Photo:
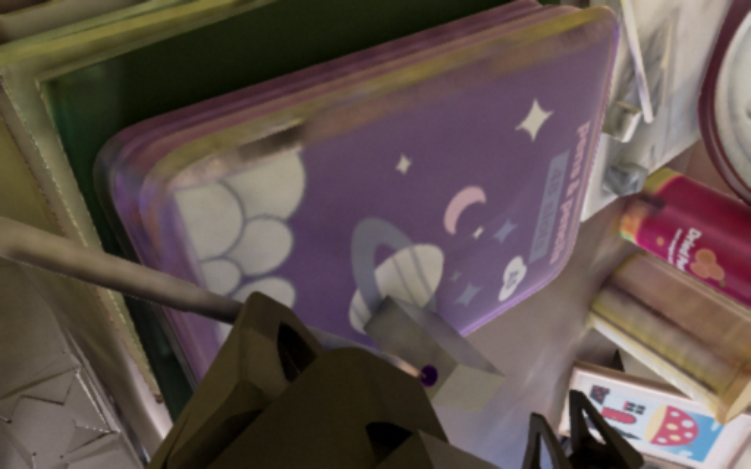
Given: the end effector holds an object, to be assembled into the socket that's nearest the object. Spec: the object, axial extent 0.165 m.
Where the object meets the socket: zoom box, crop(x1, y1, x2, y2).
crop(360, 310, 510, 460)
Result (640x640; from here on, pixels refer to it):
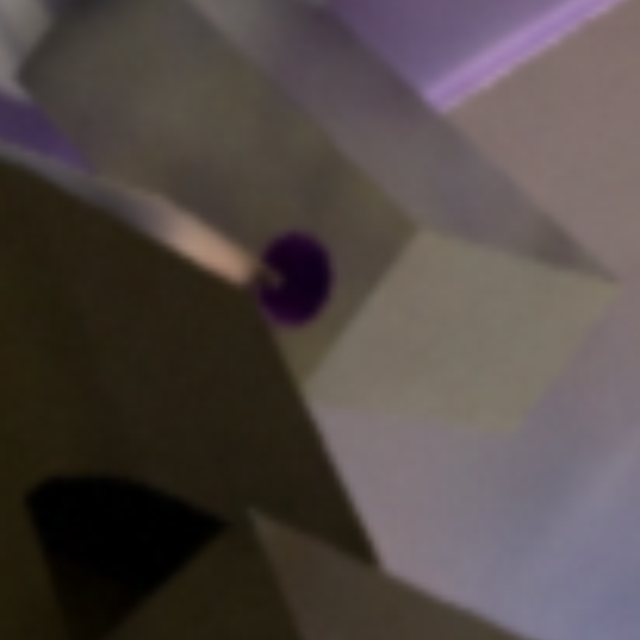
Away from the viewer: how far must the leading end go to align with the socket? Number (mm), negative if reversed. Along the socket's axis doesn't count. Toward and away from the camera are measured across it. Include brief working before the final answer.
Leading end at (278, 279), socket at (293, 278)
Gap along the axis ≈ 2.9 mm
Pushed straight in, it lands at (294, 283)
Its miss has a component of 1.8 px toward the viewer
Scale that way ≈ 8.57 px/mm
Offset = 1.8 / 8.57 = 0.2 mm
Answer: 0.2
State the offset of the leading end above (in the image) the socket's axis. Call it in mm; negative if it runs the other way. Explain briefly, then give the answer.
Leading end at (278, 279), socket at (293, 278)
Gap along the axis ≈ 2.9 mm
Pushed straight in, it lands at (294, 283)
Its miss has a component of 4.1 px toward the bottom of the picture
Scale that way ≈ 10.48 px/mm
Offset = 4.1 / 10.48 = 0.4 mm
Answer: -0.4
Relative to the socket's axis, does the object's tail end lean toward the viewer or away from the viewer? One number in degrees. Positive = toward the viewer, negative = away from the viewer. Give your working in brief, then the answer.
If it were straight, the object would be seen about 33° from end-on
It's seen about 34° from end-on
Its tail end leans 34 - 33 = 1° away from the viewer, so its leading end points toward the viewer
Answer: -1
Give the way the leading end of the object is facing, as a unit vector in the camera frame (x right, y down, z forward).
[0.61, 0.36, 0.71]
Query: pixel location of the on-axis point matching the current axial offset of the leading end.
(277, 275)
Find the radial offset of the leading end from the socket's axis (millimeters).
0.4 mm
